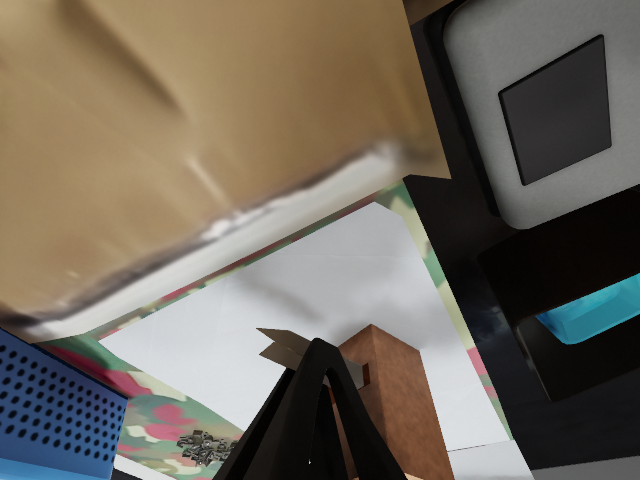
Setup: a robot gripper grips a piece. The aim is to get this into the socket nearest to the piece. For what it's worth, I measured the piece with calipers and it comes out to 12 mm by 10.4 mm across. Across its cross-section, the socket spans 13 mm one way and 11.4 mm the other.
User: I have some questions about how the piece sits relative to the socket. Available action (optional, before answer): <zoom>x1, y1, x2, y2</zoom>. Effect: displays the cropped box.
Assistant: <zoom>290, 330, 410, 450</zoom>
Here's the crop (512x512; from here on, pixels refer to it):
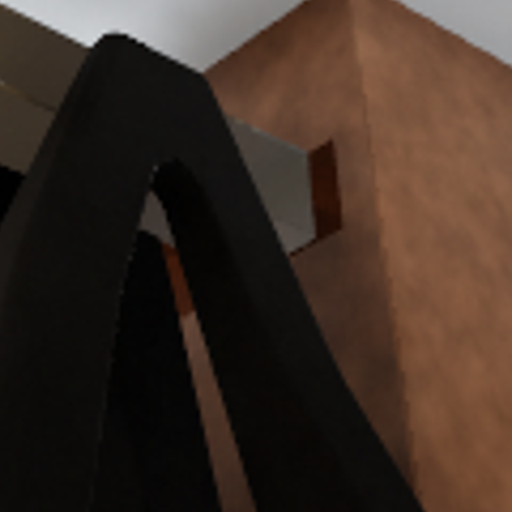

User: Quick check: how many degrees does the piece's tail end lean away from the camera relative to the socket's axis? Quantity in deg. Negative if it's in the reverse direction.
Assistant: 0

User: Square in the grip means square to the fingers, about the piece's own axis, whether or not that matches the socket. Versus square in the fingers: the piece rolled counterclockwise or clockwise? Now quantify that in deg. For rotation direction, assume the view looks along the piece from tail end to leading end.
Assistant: 0 deg

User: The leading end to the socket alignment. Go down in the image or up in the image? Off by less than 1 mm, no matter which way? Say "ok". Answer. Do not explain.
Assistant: Up

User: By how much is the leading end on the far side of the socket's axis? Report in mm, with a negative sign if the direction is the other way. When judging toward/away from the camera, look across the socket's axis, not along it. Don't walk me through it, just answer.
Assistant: -5.0

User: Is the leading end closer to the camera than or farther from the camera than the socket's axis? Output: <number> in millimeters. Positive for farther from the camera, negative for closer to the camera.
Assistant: -5.0
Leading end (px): (277, 215)
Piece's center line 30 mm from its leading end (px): (72, 120)
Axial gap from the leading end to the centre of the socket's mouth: 6.7 mm
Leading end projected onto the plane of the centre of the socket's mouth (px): (319, 235)
